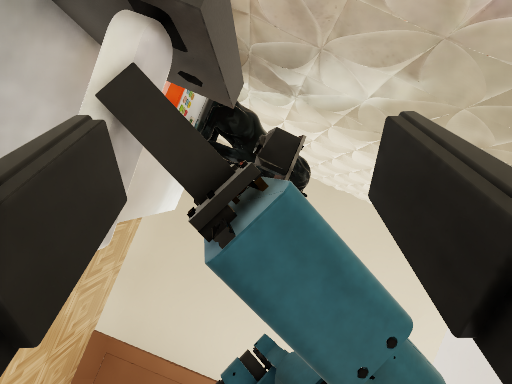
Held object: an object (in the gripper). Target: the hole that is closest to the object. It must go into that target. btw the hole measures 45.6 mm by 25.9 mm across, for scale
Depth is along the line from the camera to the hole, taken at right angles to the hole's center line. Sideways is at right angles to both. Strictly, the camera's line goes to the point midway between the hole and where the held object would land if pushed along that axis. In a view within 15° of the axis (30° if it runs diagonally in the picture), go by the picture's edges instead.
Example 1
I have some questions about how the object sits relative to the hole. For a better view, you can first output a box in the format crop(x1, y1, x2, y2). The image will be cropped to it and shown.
crop(0, 0, 240, 240)
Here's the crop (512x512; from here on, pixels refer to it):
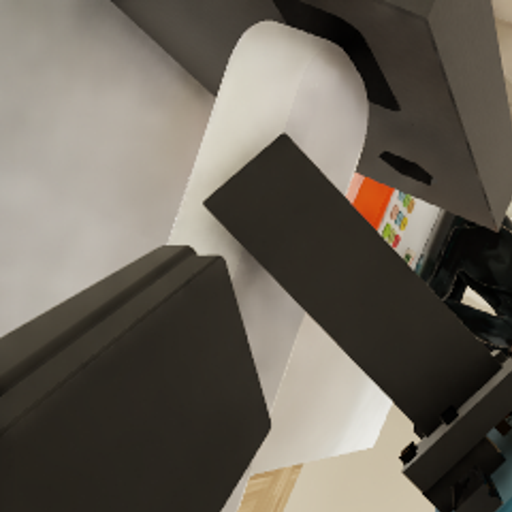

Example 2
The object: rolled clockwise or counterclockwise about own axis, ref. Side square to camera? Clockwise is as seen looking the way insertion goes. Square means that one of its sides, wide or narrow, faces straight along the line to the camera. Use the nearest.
counterclockwise

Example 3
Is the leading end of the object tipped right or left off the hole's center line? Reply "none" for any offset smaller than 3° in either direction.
left

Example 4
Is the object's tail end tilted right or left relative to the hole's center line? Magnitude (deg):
right, 4°

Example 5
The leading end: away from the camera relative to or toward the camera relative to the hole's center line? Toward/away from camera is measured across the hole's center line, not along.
toward
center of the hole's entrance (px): (340, 58)
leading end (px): (323, 50)
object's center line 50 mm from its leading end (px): (260, 235)
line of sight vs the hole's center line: 71°
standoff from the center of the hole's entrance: 0.30 cm
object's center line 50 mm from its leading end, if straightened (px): (246, 229)
